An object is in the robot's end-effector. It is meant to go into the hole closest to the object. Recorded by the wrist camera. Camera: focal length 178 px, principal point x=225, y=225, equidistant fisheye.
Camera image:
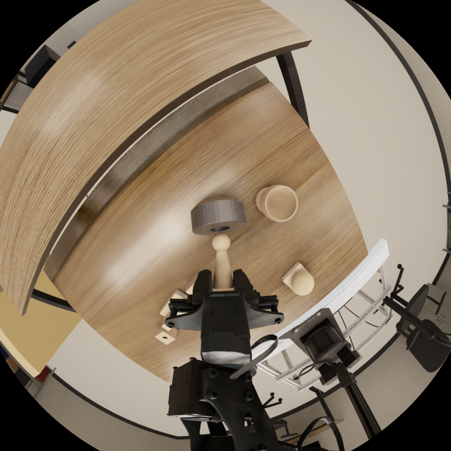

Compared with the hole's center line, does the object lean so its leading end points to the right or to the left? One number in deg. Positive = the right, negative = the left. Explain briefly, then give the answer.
Leading end at x=220, y=233
50 mm back along its center line: x=223, y=278
If it were straight, that would be at x=227, y=278
The difference has a component of 4.4 px to the left
At about 0.92 px/mm, that's 4.4 / 0.92 = 4.8 mm
Its back end leans asin(4.8 / 50) = 6° that way, so its leading end points to the right
So: 6

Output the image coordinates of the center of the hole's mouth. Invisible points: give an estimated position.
x=220, y=229

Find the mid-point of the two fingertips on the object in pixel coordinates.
x=223, y=278

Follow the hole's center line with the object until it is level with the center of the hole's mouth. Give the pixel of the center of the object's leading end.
x=220, y=228

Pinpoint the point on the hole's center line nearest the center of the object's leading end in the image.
x=221, y=233
